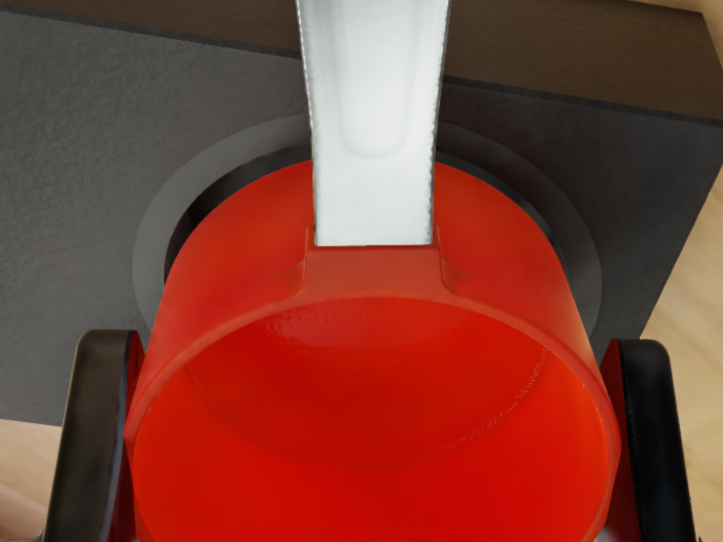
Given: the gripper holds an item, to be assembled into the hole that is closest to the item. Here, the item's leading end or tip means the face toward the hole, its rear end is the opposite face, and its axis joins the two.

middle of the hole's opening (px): x=365, y=299
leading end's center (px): x=366, y=320
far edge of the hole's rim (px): x=356, y=424
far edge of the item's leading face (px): x=357, y=462
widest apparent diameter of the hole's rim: 406 px
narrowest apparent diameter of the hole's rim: 284 px
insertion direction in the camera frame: [0.04, -0.64, 0.76]
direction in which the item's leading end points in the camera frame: [-0.04, -0.53, 0.85]
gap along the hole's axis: 11.0 mm
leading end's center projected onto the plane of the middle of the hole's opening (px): x=370, y=269
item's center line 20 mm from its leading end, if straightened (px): x=358, y=429
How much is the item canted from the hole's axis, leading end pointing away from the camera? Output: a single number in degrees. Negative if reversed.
9
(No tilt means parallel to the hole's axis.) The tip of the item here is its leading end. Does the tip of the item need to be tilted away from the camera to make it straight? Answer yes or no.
no
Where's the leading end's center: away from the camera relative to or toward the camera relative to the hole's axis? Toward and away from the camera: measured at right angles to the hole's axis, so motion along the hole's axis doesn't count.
toward
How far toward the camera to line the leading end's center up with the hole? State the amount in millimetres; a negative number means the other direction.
-7.0
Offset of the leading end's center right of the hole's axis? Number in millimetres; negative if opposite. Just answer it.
0.4
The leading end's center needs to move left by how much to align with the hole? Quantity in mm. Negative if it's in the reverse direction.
0.4
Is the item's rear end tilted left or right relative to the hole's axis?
right
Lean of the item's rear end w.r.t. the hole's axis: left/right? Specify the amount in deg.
right, 4°
